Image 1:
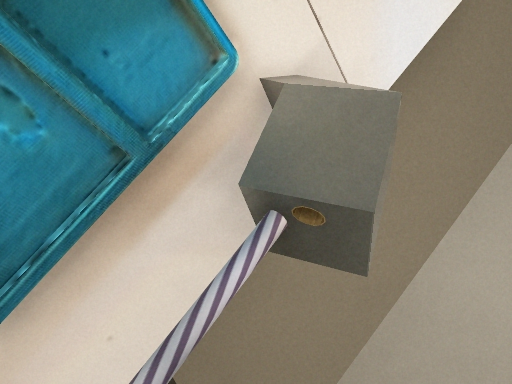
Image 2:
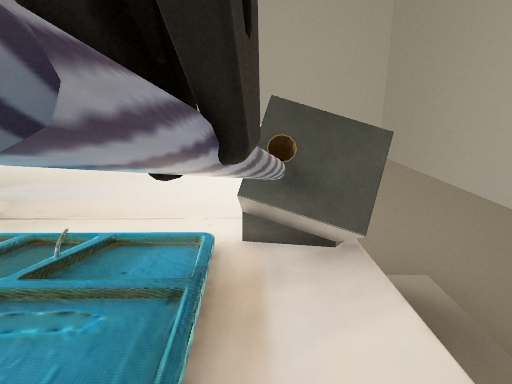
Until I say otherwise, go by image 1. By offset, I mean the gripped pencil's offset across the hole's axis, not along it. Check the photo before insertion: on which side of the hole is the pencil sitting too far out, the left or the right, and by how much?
The left, 8.5 mm
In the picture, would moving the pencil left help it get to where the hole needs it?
No
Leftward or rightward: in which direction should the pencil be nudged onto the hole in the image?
Rightward
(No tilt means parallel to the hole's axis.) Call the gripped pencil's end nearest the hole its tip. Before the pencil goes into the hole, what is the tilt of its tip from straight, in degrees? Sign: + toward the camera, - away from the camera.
-1.7°
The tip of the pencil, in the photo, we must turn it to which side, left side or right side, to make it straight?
left
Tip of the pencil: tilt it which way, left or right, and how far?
15.5° to the left
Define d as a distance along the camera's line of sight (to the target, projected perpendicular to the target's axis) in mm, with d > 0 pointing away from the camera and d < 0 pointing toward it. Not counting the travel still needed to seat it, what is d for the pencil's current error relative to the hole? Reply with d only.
2.6
